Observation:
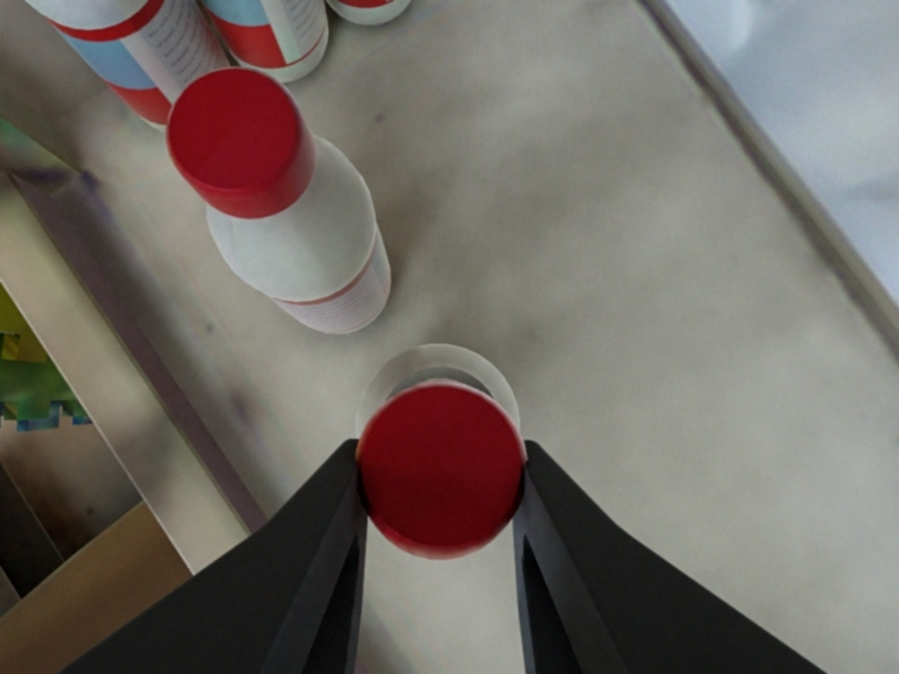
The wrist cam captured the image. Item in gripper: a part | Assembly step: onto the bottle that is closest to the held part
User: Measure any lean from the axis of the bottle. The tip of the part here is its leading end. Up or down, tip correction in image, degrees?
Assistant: Up 11.8°

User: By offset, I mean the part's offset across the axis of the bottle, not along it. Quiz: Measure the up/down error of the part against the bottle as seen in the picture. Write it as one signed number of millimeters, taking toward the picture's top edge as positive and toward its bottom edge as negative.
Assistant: -8 mm

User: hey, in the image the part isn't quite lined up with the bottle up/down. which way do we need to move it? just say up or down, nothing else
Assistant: up

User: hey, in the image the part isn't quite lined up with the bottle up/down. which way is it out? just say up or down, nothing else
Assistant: down
